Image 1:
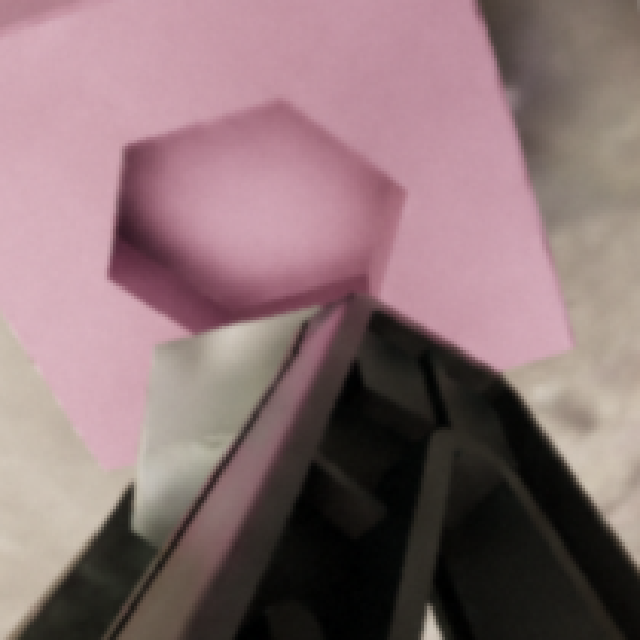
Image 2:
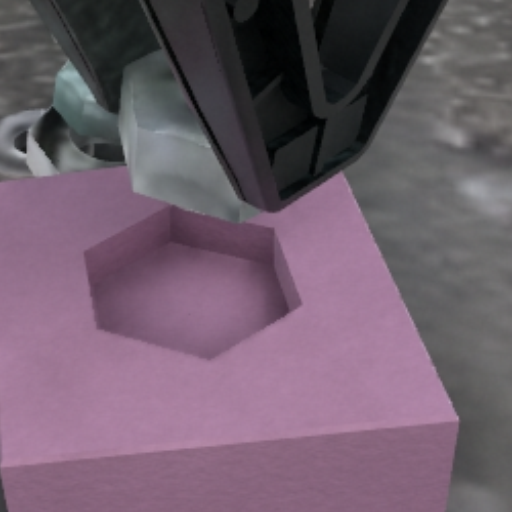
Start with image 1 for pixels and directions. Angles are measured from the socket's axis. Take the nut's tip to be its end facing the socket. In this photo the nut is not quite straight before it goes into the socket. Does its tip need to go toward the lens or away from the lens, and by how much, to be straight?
Away from the lens, 7°
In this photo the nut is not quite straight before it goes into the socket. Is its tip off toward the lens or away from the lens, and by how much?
Toward the lens, 7°
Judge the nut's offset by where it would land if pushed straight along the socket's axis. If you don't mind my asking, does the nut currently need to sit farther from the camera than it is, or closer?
closer
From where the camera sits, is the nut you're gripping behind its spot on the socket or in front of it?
Behind
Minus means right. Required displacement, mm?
2.3 mm
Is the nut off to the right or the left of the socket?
It's off to the right.
